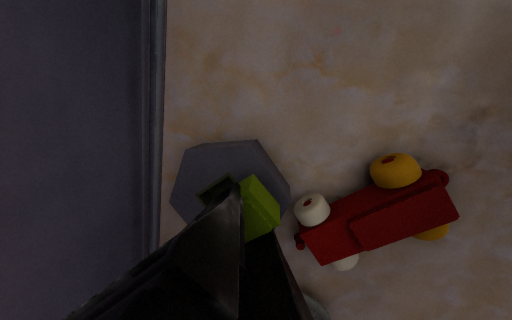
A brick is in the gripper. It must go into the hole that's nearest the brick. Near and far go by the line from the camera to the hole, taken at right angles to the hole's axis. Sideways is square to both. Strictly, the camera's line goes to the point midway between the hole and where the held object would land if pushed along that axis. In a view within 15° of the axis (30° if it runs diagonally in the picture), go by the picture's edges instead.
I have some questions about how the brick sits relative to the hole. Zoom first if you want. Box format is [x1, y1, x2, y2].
[190, 90, 380, 280]
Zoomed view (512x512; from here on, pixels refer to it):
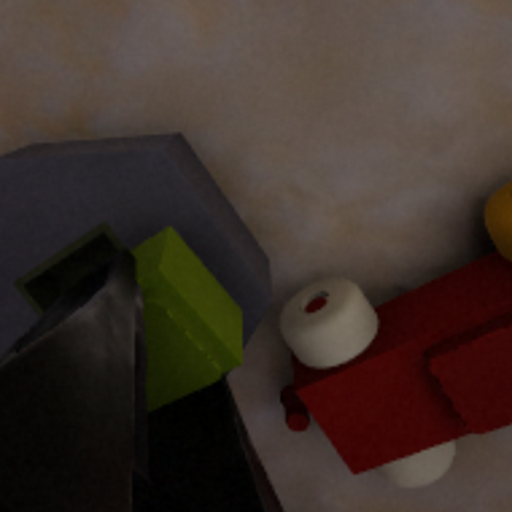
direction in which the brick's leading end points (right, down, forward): [0.11, -0.42, 0.90]
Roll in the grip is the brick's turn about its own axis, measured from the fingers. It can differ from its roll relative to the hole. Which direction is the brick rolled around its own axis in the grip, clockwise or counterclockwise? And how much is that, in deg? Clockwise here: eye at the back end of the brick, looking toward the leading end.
counterclockwise, 2°
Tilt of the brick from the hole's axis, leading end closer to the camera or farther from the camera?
closer
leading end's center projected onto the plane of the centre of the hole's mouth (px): (164, 285)
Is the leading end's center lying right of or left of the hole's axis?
right
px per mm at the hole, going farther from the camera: 2.9
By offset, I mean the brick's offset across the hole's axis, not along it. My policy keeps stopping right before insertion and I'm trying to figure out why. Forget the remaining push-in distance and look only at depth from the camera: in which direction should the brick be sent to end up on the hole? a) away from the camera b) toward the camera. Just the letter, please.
a
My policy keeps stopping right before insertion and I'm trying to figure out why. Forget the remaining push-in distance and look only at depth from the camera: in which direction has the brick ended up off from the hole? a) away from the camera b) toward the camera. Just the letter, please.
b
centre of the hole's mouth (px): (95, 302)
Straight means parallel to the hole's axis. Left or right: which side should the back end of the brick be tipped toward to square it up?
Left
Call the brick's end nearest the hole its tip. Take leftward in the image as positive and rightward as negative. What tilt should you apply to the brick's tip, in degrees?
-7°
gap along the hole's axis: 5.6 mm
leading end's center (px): (160, 295)
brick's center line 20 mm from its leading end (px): (147, 350)
